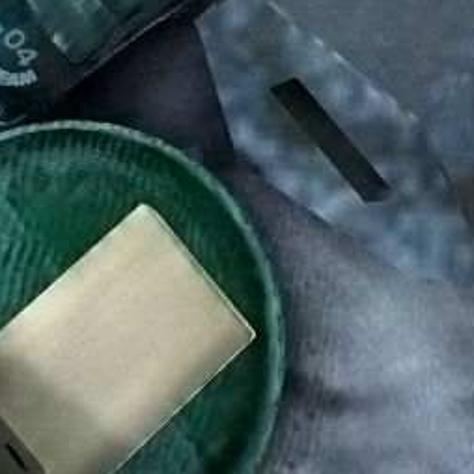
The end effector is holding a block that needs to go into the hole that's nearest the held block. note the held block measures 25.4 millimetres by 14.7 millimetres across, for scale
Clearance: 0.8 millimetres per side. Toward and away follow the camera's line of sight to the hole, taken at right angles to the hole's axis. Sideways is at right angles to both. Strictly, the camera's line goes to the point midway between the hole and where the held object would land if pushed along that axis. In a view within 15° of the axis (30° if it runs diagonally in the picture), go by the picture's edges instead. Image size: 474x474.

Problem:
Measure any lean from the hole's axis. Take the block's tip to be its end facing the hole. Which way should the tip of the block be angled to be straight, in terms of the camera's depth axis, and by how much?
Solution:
Away from the camera, 11.0°

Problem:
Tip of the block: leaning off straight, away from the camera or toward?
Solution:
Toward

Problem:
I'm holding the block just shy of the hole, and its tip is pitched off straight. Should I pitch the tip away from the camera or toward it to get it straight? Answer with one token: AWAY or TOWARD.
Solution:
AWAY

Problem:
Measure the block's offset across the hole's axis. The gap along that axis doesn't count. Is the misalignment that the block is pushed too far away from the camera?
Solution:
No
